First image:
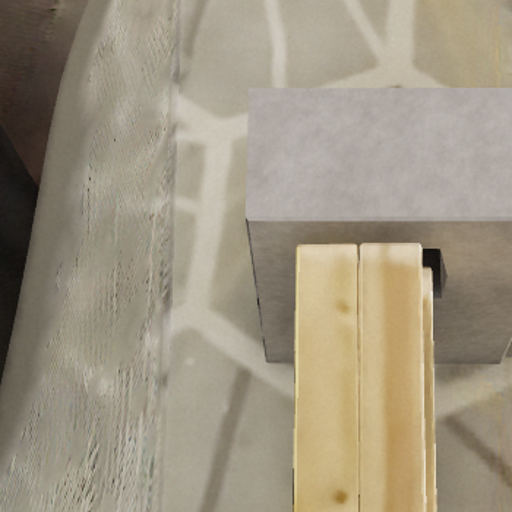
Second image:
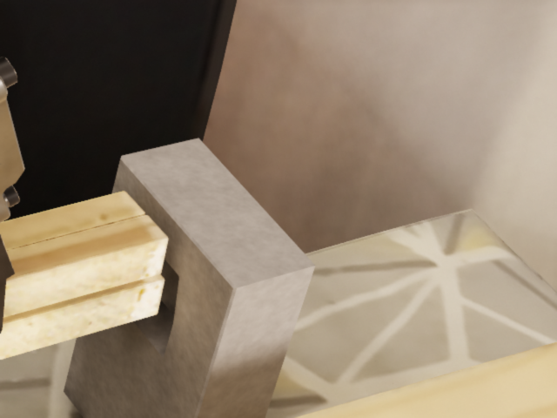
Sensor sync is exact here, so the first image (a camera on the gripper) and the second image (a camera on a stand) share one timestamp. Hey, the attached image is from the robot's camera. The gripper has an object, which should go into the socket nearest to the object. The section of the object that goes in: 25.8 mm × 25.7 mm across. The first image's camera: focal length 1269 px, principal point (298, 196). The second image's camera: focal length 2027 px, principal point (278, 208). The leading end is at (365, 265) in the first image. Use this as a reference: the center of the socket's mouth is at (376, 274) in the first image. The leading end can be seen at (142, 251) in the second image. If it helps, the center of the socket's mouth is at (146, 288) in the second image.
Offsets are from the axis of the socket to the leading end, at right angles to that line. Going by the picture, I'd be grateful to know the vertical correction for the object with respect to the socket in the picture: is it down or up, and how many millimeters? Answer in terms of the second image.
Down, 10.4 mm
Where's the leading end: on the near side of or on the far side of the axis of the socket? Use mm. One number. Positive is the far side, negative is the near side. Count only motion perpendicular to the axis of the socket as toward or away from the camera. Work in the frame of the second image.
-7.6
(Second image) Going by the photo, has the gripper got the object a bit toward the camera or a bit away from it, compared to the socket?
A bit toward the camera, 7.6 mm.
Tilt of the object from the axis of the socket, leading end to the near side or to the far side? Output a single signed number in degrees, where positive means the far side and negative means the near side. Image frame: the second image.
-1.1
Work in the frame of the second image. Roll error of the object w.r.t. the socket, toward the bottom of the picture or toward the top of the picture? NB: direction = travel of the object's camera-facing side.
Up
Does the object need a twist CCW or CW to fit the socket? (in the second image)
It needs a 2.8° twist CW.
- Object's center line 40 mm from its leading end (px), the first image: (367, 470)
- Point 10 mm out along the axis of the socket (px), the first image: (377, 321)
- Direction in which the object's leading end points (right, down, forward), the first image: [0.01, -0.92, 0.39]
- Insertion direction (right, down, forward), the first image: [0.01, -0.92, 0.40]
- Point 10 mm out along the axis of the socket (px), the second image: (117, 296)
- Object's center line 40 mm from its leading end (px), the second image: (19, 285)
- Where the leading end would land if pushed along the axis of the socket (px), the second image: (150, 249)
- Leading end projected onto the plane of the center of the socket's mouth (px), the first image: (365, 252)
